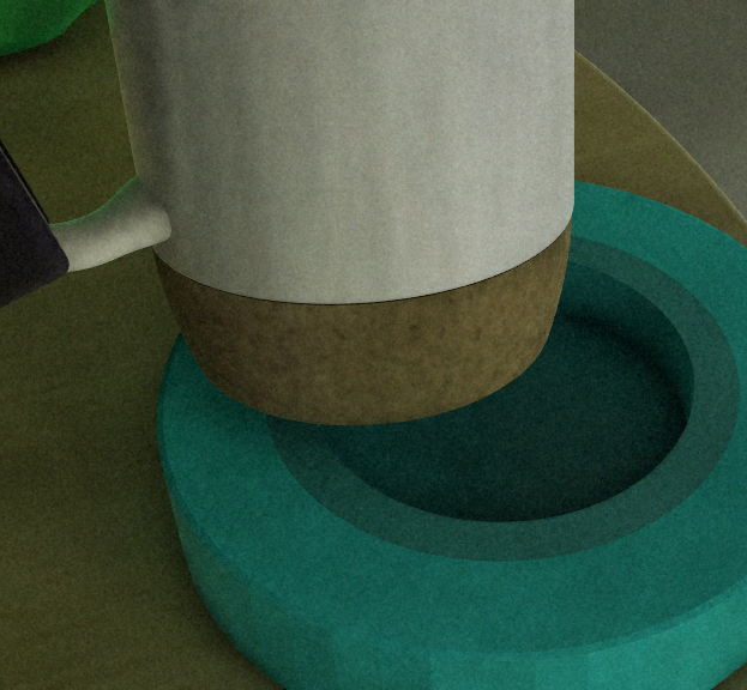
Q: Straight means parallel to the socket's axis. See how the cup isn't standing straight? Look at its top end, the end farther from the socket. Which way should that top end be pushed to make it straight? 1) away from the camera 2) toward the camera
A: 2

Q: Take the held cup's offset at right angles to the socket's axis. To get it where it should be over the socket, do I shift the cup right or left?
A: right

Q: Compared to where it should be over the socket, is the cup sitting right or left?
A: left

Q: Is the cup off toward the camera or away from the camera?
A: away from the camera
